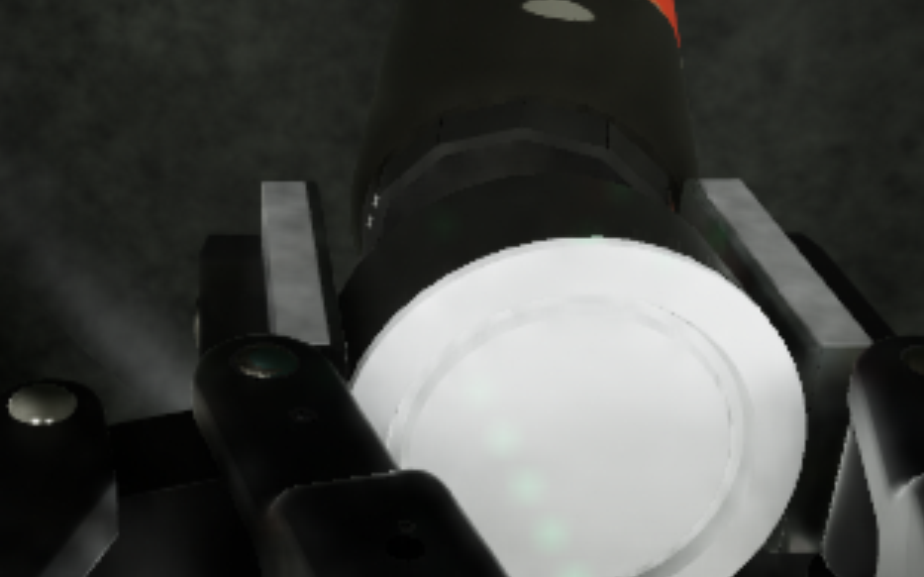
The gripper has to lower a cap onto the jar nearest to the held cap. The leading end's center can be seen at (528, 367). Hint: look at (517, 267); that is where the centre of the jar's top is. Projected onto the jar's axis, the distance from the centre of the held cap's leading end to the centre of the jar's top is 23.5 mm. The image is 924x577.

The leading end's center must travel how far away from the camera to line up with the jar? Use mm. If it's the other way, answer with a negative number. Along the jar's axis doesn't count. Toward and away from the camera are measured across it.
3.4
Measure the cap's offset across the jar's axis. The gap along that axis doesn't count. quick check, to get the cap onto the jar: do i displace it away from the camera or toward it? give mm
away from the camera, 3.4 mm
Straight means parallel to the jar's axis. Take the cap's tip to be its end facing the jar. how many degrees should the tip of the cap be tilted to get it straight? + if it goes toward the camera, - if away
+8.1°
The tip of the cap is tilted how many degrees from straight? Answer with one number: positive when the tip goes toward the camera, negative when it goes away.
-8.1°
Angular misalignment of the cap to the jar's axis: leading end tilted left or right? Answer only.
left
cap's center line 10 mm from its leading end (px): (551, 419)
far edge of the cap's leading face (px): (526, 542)
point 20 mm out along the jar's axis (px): (512, 373)
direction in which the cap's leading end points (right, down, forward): [0.03, -0.40, 0.92]
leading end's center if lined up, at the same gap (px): (511, 393)
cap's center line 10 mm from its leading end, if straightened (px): (525, 431)
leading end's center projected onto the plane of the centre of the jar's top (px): (533, 242)
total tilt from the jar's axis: 15.0°
